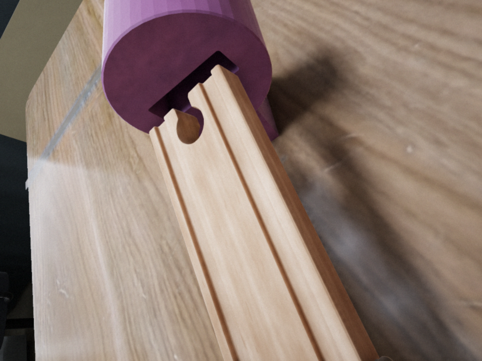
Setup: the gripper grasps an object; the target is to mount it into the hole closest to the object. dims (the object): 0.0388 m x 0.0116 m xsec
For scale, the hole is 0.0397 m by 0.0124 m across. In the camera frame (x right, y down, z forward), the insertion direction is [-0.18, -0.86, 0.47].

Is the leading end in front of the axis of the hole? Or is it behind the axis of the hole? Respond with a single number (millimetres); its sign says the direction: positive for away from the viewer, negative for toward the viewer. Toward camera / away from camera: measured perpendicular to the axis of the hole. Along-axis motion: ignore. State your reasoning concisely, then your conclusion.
Leading end at (191, 104), hole at (191, 90)
Gap along the axis ≈ 10.2 mm
Pushed straight in, it lands at (188, 84)
Its miss has a component of 6.1 px toward the viewer
Scale that way ≈ 1.94 px/mm
Offset = 6.1 / 1.94 = 3.1 mm
=> -3.1
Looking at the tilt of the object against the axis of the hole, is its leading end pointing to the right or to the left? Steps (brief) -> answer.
Leading end at (191, 104)
50 mm back along its center line: (241, 227)
If it were straight, that would be at (209, 231)
The difference has a component of 32.8 px to the right
At about 3.33 px/mm, that's 32.8 / 3.33 = 9.8 mm
Its rear end leans asin(9.8 / 50) = 11° that way, so its leading end points to the left
=> left
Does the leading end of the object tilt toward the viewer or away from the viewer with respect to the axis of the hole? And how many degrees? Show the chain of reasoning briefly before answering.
If it were straight, the object would be seen about 47° from end-on
It's seen about 53° from end-on
Its rear end leans 53 - 47 = 6° away from the viewer, so its leading end points toward the viewer
=> toward, 6 deg
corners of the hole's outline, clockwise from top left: (147, 110), (218, 49), (240, 68), (170, 122)
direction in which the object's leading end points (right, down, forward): [-0.37, -0.85, 0.36]
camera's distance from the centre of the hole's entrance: 12.9 cm
